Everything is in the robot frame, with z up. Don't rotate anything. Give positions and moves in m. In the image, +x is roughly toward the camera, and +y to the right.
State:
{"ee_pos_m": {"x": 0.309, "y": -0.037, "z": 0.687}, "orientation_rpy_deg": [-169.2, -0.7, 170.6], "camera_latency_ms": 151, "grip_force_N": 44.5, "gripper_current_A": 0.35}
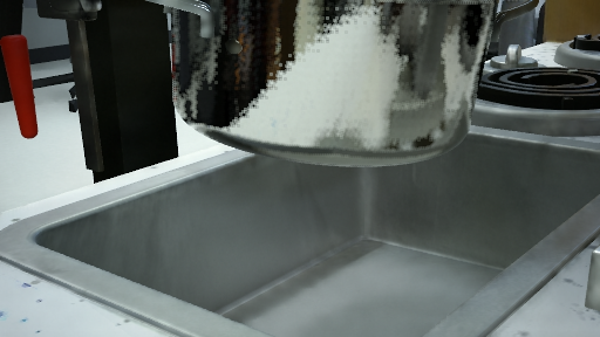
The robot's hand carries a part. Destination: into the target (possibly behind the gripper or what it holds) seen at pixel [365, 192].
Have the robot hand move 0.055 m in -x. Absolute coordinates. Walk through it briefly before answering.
Now at {"x": 0.309, "y": -0.037, "z": 0.687}
Move by {"x": -0.055, "y": 0.000, "z": 0.000}
x: 0.309 - 0.055 = 0.254
y: -0.037 + 0.000 = -0.037
z: 0.687 + 0.000 = 0.687
Answer: {"x": 0.254, "y": -0.037, "z": 0.687}
